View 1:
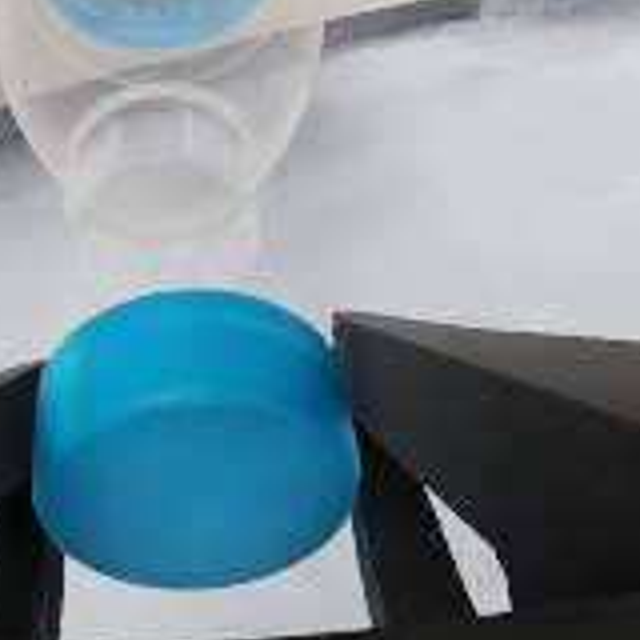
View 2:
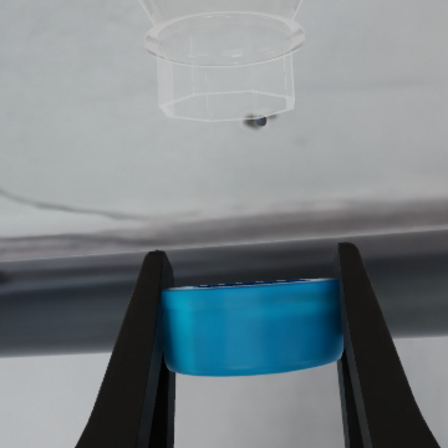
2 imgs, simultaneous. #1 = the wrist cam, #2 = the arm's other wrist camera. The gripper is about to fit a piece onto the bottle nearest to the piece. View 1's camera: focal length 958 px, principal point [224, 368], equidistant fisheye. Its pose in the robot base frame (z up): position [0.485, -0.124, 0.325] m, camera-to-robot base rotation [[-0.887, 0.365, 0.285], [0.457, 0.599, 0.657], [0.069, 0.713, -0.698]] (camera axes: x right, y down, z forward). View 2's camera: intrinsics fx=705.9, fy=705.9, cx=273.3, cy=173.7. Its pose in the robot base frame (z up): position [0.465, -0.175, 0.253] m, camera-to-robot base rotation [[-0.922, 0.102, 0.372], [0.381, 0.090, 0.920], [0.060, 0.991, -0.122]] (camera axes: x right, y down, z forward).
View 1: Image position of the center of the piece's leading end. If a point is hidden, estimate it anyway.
[191, 403]

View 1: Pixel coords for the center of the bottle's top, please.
[164, 232]

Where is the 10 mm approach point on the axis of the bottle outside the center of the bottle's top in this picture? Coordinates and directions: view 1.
[166, 280]

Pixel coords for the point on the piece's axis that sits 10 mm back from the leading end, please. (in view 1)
[196, 476]

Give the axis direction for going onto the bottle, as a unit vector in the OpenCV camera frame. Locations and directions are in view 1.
[-0.07, -0.71, 0.70]

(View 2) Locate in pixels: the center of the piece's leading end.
[250, 283]

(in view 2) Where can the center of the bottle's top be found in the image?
[228, 107]

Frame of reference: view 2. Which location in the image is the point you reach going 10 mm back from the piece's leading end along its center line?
[253, 339]

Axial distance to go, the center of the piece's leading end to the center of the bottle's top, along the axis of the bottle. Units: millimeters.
33.7 mm

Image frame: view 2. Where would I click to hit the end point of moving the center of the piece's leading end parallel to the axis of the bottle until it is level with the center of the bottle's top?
[240, 103]

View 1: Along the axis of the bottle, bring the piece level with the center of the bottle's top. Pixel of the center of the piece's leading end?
[180, 214]

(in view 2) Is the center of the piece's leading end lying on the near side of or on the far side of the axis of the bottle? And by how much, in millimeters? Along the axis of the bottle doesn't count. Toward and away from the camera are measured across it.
near side, 2.8 mm

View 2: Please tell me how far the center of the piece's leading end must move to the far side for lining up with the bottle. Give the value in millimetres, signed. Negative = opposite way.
2.8
